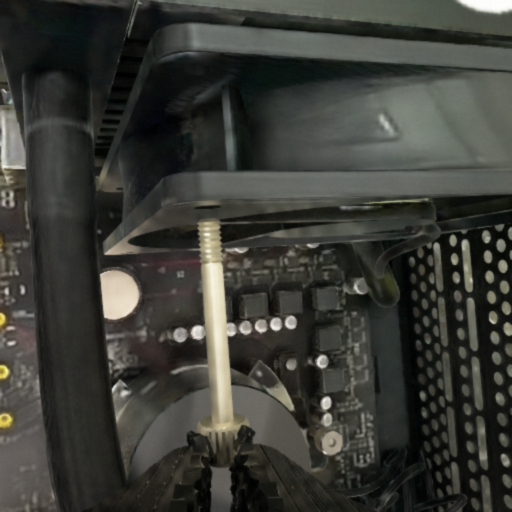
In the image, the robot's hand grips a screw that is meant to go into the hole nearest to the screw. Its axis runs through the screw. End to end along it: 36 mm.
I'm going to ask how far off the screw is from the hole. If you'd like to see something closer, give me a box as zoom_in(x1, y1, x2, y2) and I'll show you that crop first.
zoom_in(60, 150, 310, 400)
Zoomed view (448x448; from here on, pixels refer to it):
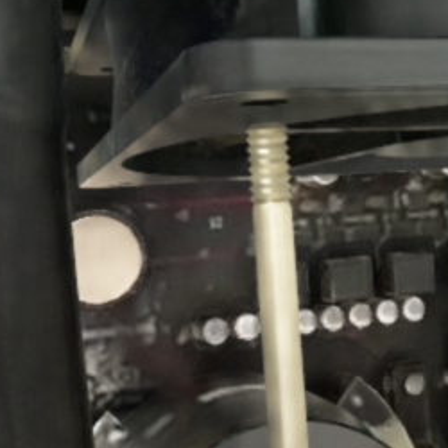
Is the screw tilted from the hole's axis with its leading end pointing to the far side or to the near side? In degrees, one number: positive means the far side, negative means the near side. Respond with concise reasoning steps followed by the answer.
Leading end at (265, 123)
20 mm back along its center line: (283, 364)
If it were straight, that would be at (283, 367)
The difference has a component of 2.0 px to the far side
At about 1.76 px/mm, that's 2.0 / 1.76 = 1.1 mm
Its tail end leans asin(1.1 / 20) = 3° that way, so its leading end points to the near side
Answer: -3
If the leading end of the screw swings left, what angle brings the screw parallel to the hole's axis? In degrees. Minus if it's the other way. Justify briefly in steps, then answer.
Leading end at (265, 123)
20 mm back along its center line: (283, 364)
If it were straight, that would be at (283, 367)
The difference has a component of 0.6 px left
At about 12.2 px/mm, that's 0.6 / 12.2 = 0.0 mm
Its tail end leans asin(0.0 / 20) = 0° that way
Answer: 0
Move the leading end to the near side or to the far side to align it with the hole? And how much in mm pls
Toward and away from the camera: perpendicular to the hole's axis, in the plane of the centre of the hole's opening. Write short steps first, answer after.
Leading end at (265, 123), hole at (264, 102)
Gap along the axis ≈ 1.9 mm
Pushed straight in, it lands at (264, 100)
Its miss has a component of 2.4 px to the near side
Scale that way ≈ 1.37 px/mm
Offset = 2.4 / 1.37 = 1.8 mm
Answer: 1.8 mm to the far side
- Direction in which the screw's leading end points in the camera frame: [-0.07, -1.00, -0.04]
